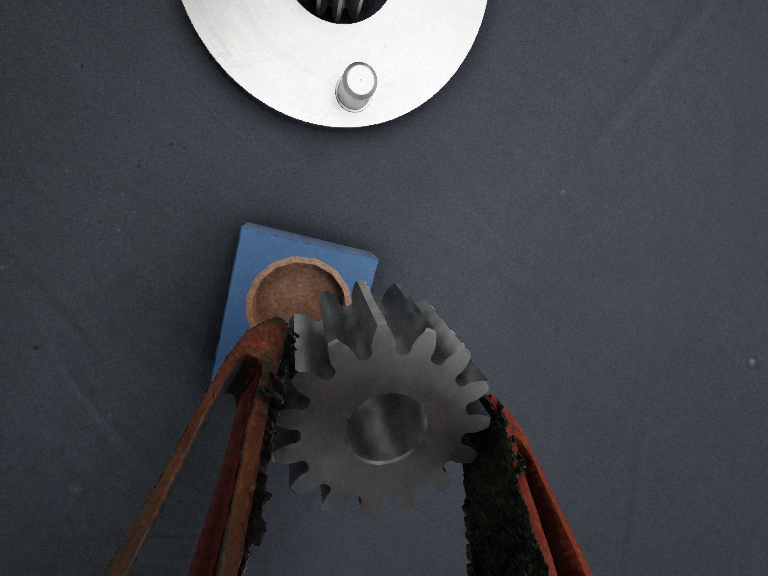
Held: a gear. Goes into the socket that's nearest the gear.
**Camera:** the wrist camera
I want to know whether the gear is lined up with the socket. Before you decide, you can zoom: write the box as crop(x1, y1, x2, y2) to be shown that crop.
crop(140, 190, 490, 540)
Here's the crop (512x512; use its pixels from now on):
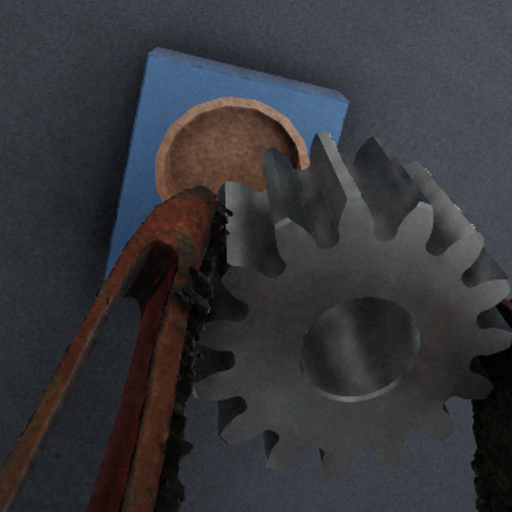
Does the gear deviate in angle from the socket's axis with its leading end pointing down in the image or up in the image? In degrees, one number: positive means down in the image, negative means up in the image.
-6
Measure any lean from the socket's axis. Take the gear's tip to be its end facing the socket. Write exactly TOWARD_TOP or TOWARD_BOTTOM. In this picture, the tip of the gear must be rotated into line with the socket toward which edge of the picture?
TOWARD_BOTTOM
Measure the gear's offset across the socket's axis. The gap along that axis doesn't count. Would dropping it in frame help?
Yes
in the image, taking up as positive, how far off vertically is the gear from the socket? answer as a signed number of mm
+14.4 mm
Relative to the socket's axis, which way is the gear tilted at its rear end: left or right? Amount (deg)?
right, 2°
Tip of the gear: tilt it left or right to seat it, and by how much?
Right by 2°
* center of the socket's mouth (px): (234, 172)
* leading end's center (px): (328, 253)
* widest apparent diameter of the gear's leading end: 260 px
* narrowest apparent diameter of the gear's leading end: 224 px
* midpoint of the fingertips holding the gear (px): (347, 298)
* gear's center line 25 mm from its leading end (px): (360, 350)
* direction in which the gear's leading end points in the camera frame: [-0.20, -0.33, 0.92]
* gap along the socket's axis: 100.8 mm
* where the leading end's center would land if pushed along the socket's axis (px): (287, 126)
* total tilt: 6°
